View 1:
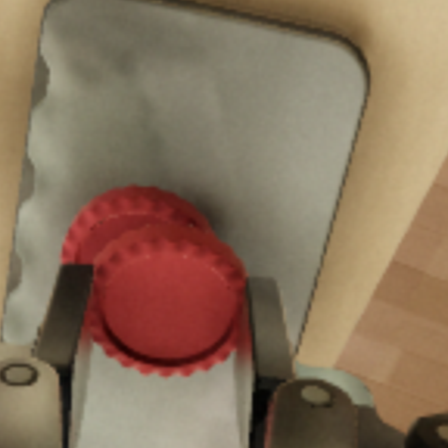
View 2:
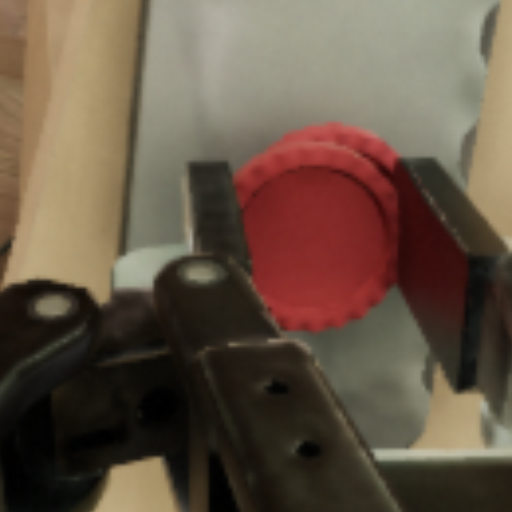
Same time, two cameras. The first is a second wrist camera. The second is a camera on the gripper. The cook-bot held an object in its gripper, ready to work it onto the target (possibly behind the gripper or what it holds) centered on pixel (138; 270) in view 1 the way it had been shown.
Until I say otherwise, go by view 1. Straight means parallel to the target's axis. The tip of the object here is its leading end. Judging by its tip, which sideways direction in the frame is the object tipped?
Left

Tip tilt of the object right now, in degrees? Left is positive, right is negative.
+5°

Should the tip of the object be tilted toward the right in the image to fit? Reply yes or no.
yes

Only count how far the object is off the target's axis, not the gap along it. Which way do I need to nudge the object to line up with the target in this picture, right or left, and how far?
Left, 6.7 mm

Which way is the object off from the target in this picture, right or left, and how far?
Right, 6.7 mm

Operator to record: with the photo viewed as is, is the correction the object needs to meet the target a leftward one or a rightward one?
Leftward

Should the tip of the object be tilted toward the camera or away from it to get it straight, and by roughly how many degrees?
Away from the camera, 4°

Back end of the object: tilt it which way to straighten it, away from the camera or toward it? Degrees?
Toward the camera, 4°
